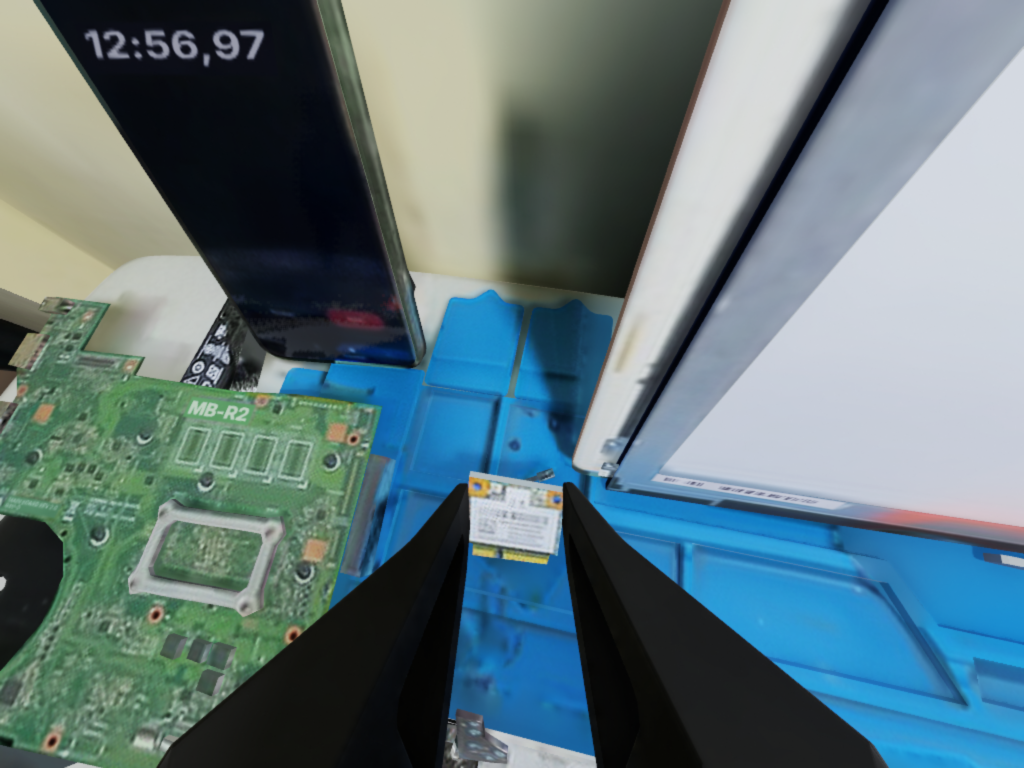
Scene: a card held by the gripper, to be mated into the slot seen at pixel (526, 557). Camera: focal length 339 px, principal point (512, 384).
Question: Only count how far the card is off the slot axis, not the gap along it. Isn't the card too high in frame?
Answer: Yes
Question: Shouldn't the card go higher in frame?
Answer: No
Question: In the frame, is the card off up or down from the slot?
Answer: up
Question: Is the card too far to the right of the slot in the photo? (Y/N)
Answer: N
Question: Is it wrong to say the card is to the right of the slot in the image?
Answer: Yes
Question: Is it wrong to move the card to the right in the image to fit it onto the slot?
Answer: No
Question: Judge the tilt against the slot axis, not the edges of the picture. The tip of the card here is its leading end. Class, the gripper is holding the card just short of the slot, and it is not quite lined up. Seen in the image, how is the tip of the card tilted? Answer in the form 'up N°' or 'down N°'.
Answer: up 35.4°
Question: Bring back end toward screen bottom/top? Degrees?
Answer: Toward screen top, 35.4°
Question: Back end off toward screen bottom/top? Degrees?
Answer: Toward screen bottom, 35.4°
